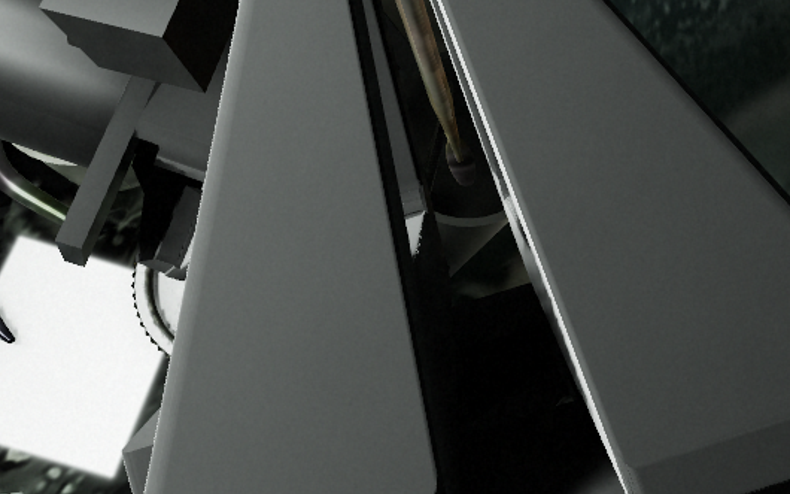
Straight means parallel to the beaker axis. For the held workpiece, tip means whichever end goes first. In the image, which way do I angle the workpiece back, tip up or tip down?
Tip up
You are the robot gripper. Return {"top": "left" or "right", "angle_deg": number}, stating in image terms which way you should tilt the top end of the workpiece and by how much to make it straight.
{"top": "right", "angle_deg": 16.9}
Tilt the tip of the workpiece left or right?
Left
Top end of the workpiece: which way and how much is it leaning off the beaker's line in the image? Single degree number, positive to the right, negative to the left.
-16.9°
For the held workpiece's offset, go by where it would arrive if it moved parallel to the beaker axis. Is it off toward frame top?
No
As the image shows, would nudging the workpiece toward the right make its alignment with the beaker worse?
Yes
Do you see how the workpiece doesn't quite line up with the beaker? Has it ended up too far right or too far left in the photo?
It's ended up too far right.
